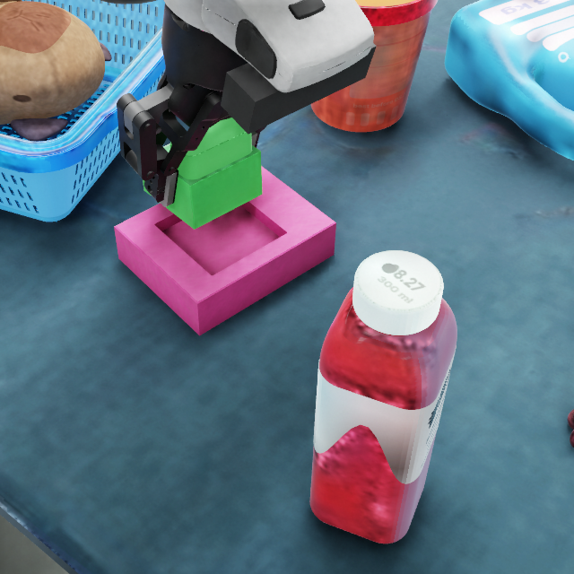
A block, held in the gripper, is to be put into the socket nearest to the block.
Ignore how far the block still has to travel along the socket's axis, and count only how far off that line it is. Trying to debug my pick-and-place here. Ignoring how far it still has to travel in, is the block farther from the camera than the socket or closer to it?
Farther
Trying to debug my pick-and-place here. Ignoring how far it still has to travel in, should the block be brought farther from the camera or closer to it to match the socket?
Closer
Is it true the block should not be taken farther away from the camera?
Yes
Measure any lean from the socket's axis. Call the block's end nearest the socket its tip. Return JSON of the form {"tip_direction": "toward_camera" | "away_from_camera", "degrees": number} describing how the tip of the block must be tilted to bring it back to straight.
{"tip_direction": "away_from_camera", "degrees": 4}
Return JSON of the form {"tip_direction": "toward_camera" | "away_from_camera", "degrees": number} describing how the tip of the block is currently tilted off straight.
{"tip_direction": "toward_camera", "degrees": 4}
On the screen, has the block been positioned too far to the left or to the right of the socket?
It has been positioned too far to the left.
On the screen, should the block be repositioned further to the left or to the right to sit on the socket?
It should be repositioned further to the right.
